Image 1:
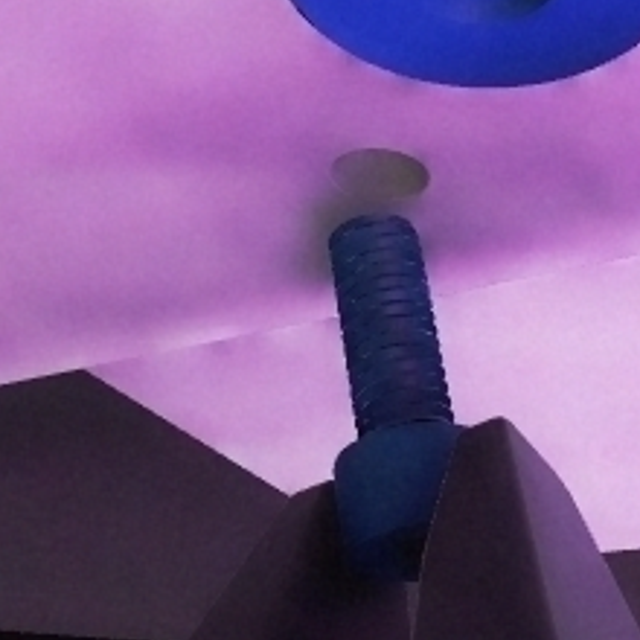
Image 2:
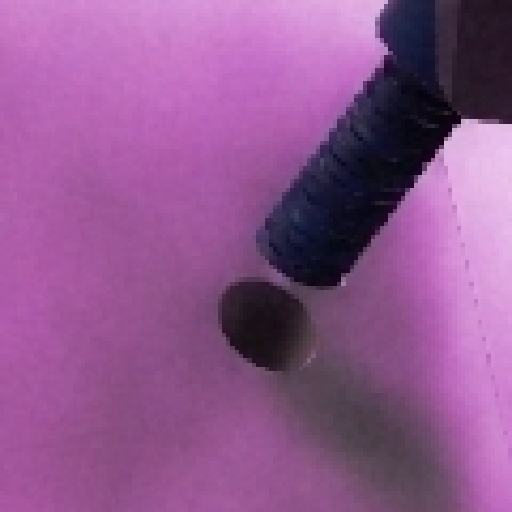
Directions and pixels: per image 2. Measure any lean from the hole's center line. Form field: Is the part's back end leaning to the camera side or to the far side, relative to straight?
The back end leans 13° to the far side.
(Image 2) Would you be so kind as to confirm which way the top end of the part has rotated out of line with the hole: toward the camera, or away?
Away
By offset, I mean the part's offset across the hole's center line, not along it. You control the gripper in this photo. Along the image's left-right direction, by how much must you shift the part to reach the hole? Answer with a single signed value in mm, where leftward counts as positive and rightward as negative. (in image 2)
-1.7 mm
